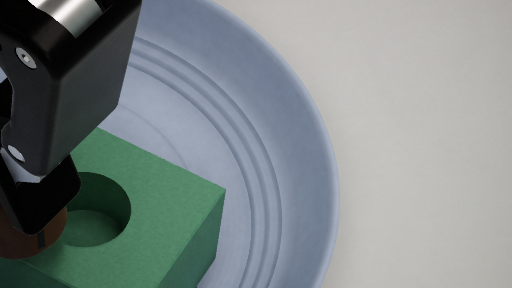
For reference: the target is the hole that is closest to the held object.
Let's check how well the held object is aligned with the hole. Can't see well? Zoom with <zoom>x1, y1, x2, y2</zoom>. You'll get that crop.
<zoom>0, 88, 200, 288</zoom>
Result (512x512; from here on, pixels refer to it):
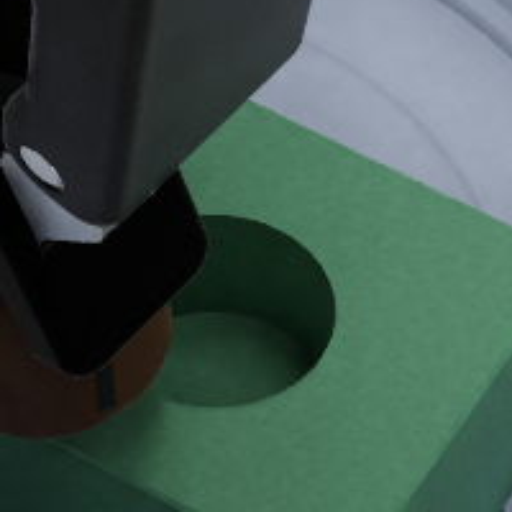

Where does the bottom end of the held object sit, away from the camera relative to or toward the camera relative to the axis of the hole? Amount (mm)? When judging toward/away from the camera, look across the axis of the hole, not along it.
Toward, 10 mm

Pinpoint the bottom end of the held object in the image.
(64, 355)

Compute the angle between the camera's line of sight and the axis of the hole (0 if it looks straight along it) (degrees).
37 degrees

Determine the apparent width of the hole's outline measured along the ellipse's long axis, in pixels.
244 px

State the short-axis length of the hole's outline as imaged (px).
192 px

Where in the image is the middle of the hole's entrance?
(214, 309)

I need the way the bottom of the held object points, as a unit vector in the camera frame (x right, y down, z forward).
[0.15, 0.68, 0.72]

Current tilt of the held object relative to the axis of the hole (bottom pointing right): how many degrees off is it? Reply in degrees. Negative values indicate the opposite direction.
15

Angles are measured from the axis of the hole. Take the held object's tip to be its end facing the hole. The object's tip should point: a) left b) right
a

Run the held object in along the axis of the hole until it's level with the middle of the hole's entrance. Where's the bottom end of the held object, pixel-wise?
(64, 383)

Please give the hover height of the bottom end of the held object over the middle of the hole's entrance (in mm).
5 mm

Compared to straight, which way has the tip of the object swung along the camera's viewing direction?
Toward the camera

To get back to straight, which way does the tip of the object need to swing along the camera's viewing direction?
Away from the camera
